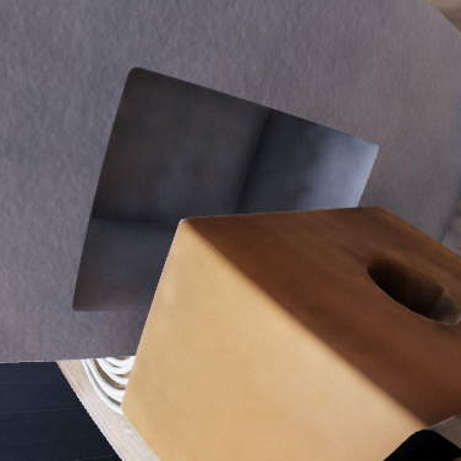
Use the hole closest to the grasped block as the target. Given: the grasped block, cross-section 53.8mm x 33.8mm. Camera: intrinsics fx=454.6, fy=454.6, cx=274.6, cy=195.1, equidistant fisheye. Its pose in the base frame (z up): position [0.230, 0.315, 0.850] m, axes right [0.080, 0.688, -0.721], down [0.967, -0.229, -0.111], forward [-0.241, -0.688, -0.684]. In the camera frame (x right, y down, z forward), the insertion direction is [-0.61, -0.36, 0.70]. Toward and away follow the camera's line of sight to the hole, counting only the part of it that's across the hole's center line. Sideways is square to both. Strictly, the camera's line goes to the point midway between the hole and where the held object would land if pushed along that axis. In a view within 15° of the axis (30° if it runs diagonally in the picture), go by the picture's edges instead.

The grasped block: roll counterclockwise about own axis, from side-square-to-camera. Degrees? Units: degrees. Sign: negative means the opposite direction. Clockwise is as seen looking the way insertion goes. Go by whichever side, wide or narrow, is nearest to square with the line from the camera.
+33
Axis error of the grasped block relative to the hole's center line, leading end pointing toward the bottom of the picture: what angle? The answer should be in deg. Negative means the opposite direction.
-2
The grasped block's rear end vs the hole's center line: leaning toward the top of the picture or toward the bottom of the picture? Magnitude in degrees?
Down, 2°
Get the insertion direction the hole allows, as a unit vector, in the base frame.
[-0.57, -0.82, 0.00]
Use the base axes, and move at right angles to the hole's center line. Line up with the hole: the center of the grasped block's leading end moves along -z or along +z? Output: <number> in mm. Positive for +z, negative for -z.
+1.4
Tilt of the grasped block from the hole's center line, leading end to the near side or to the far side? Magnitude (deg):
Near side, 13°
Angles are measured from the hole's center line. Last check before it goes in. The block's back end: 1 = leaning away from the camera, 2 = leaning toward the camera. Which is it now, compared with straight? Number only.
1
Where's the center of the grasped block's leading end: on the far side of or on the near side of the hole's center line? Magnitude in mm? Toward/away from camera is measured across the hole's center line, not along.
Far side, 5.8 mm
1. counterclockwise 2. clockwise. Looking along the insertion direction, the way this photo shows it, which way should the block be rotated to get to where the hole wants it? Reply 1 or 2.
2
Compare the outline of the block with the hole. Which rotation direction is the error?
Counterclockwise
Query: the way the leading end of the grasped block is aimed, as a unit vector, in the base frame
[-0.66, -0.73, 0.18]
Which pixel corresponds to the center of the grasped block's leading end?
(268, 292)
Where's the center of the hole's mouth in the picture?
(250, 215)
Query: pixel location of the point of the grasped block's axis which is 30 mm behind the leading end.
(406, 407)
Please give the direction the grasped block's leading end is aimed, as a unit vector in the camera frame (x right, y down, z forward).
[-0.69, -0.49, 0.54]
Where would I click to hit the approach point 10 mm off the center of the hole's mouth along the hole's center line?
(285, 240)
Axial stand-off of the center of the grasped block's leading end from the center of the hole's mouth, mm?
9.2 mm
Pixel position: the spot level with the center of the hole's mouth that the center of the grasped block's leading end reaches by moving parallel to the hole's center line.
(238, 267)
